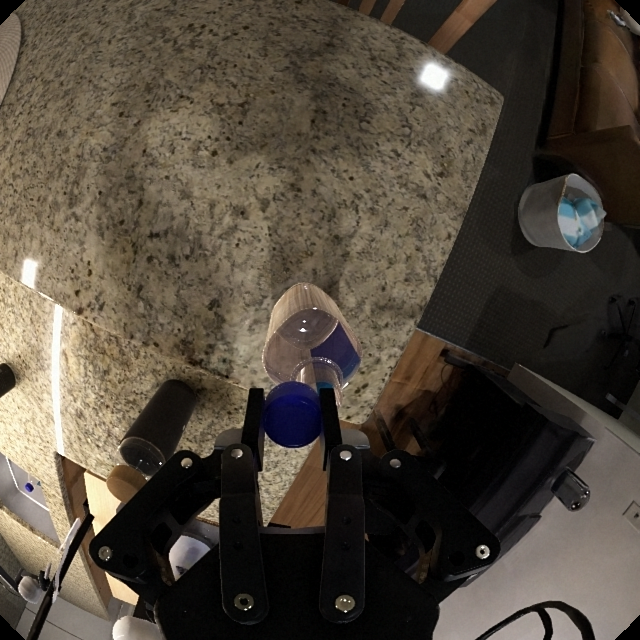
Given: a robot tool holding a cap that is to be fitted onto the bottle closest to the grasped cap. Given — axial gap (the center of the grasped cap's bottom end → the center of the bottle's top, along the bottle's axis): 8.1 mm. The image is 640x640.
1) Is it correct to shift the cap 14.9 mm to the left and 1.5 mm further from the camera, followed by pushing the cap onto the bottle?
No. That move goes the wrong way. Tilt the cap's back end 8° further from the camera, pivoting on its leading end. Shift the cap 14.9 mm to the right and 1.5 mm further from the camera. Then push it straight on.
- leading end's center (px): (293,407)
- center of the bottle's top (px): (320,399)
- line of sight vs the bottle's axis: 32°
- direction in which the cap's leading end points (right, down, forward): [-0.08, -0.14, 0.99]
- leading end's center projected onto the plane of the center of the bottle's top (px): (292,399)
